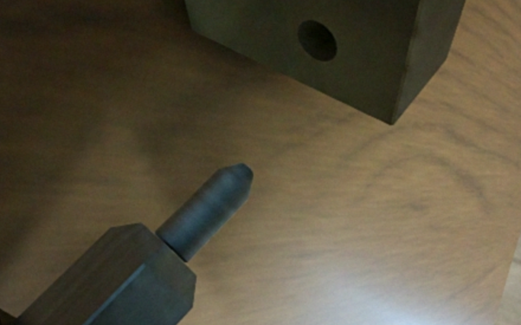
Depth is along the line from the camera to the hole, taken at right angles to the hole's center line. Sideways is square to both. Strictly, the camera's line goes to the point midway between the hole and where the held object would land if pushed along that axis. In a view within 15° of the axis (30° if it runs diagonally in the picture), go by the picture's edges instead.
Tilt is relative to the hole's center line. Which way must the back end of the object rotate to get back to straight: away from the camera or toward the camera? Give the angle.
Toward the camera, 8°

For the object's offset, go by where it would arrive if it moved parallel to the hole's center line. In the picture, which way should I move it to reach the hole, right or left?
left
